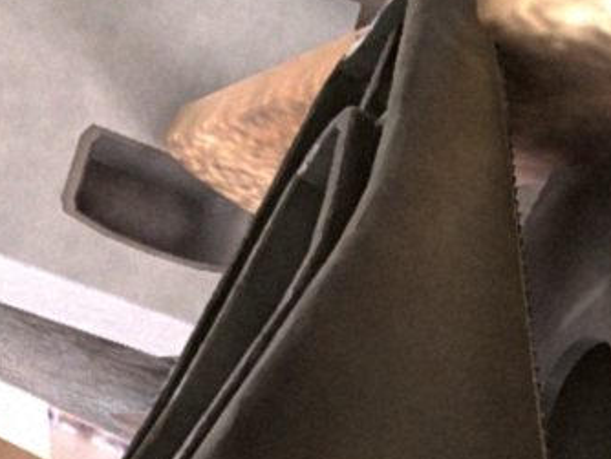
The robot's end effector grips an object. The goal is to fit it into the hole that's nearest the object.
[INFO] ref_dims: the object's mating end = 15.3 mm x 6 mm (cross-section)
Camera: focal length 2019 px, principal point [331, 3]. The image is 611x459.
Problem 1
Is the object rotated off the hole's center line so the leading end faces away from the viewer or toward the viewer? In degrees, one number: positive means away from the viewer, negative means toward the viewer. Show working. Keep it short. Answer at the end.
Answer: Leading end at [232, 166]
50 mm back along its center line: [423, 111]
If it were straight, that would be at [508, 102]
The difference has a component of 81.2 px toward the viewer
At about 10.87 px/mm, that's 81.2 / 10.87 = 7.5 mm
Its tail end leans asin(7.5 / 50) = 9° that way, so its leading end points away from the viewer
So: 9
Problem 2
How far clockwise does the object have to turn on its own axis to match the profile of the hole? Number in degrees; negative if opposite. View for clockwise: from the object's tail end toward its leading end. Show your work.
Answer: Across its leading end, its midline runs from [170, 124] to [294, 207]
Matched to the hole, that would run from [162, 141] to [301, 191]
So it's rolled about 14° clockwise
So: -14
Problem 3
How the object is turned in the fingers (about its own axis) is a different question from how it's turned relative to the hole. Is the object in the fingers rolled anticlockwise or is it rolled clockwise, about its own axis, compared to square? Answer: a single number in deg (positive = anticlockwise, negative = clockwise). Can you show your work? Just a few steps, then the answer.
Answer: Across its leading end, its midline runs from [170, 124] to [294, 207]
Square in the fingers, that would run from [165, 134] to [299, 197]
So it's rolled about 8° clockwise
So: -8
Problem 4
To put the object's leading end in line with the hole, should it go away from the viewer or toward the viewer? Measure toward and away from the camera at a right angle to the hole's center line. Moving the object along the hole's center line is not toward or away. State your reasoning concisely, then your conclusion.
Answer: Leading end at [232, 166], hole at [164, 205]
Gap along the axis ≈ 1.6 mm
Pushed straight in, it lands at [226, 168]
Its miss has a component of 68.3 px away from the viewer
Scale that way ≈ 9.17 px/mm
Offset = 68.3 / 9.17 = 7.4 mm
So: toward
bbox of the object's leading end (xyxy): [161, 105, 304, 222]
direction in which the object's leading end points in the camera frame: [-0.34, 0.16, 0.93]
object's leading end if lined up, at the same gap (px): [170, 203]
